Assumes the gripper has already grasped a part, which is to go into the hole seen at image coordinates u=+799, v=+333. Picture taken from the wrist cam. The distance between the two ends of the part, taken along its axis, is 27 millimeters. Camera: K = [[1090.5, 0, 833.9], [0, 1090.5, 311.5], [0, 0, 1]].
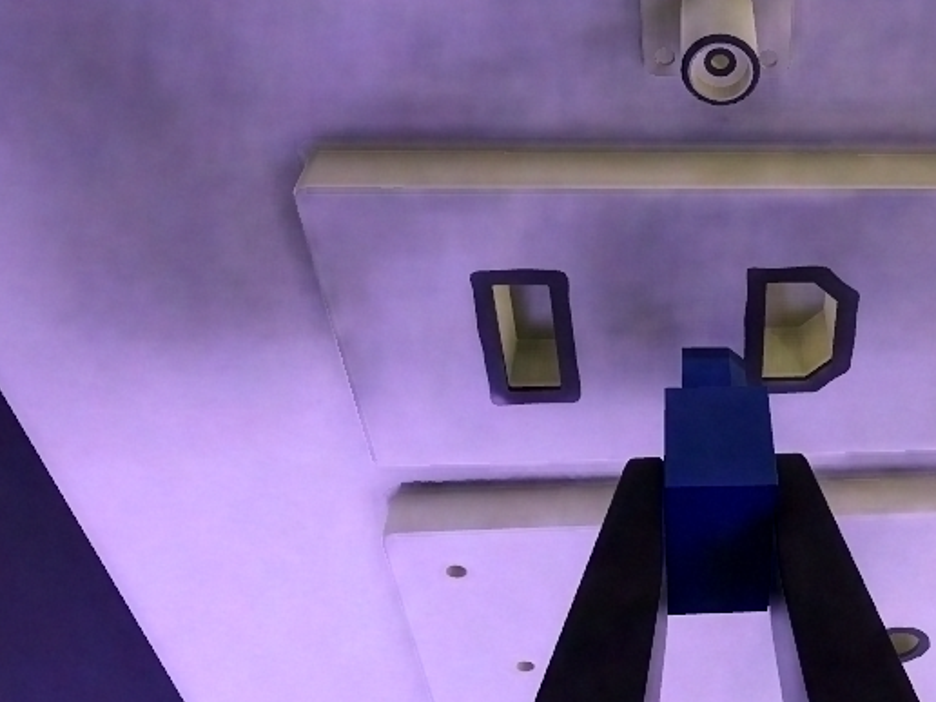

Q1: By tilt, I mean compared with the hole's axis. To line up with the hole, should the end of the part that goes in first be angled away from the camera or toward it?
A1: toward

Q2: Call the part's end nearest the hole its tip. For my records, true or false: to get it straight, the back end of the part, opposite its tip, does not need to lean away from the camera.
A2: False

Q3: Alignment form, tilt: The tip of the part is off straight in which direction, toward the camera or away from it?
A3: The tip is off straight by 5° away from the camera.

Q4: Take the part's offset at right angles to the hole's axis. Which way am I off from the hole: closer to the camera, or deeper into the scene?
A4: Closer to the camera.

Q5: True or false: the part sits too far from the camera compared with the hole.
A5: False

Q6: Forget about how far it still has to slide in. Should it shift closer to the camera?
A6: No

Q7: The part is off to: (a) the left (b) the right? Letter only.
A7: a

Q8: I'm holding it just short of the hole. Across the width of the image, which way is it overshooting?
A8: To the left.
